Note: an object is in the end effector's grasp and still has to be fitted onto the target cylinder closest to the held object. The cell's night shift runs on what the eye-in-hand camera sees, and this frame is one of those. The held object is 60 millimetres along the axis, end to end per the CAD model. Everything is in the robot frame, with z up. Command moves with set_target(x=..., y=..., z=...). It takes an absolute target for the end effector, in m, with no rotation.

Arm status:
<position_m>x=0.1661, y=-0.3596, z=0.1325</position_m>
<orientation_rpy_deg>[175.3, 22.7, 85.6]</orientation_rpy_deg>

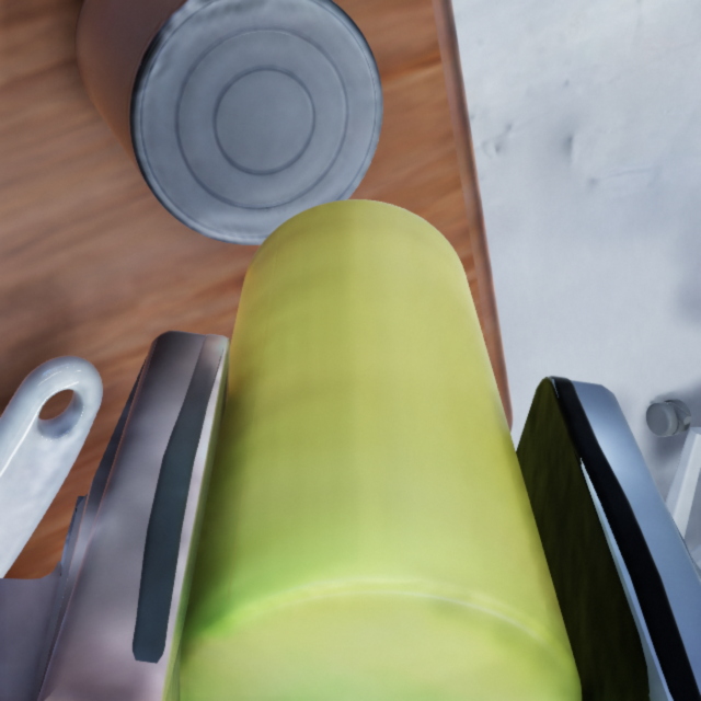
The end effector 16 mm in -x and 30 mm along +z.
set_target(x=0.1501, y=-0.3596, z=0.1625)
